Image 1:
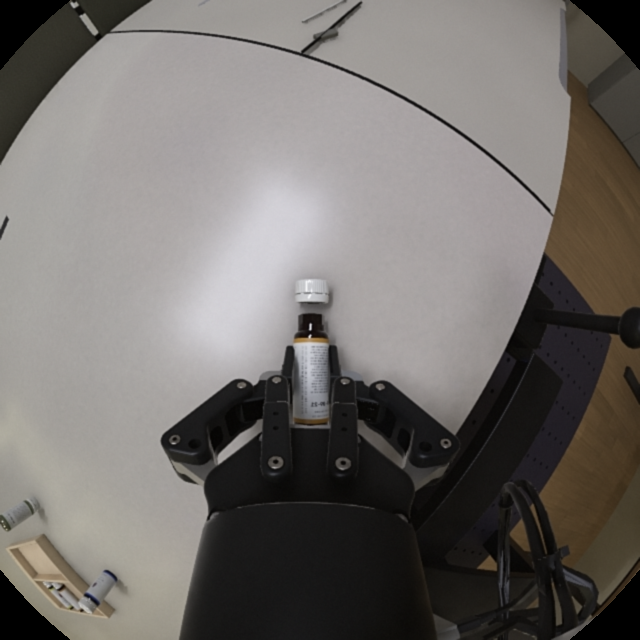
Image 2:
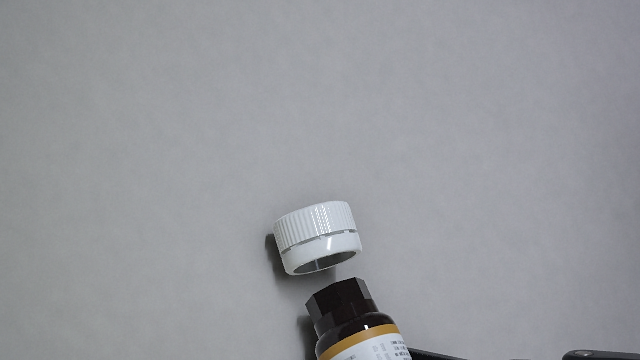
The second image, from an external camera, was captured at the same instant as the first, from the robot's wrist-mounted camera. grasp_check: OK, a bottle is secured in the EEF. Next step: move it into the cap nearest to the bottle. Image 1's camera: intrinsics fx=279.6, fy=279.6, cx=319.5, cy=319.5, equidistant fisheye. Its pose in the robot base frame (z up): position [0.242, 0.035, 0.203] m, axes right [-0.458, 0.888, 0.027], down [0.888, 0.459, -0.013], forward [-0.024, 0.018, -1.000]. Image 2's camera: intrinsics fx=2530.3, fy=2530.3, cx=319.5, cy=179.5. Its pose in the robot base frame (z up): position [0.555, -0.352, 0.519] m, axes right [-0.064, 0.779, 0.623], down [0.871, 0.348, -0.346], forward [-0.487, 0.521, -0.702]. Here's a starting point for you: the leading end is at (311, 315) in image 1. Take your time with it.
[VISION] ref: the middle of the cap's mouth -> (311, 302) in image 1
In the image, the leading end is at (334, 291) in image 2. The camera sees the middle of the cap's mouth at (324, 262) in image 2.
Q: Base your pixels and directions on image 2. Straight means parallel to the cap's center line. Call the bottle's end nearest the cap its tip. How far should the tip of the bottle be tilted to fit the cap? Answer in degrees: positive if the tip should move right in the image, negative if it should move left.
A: +7°
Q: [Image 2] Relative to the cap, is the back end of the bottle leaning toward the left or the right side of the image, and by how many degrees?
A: Toward the right side, 7 degrees
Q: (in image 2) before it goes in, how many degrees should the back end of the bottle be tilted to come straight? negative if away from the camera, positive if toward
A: -6°
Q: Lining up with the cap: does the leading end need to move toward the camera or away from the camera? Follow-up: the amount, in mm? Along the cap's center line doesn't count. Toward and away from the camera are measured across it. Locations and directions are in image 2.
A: Away, 0.3 mm
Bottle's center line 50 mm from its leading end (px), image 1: (311, 389)
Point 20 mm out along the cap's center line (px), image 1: (311, 331)
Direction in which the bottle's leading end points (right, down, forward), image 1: [0.00, -0.99, 0.17]
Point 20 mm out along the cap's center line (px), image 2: (345, 329)
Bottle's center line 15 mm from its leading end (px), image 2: (355, 339)
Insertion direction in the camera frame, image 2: [-0.29, -0.93, 0.20]
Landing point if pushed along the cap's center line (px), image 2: (325, 262)
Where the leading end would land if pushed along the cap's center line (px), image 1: (311, 302)
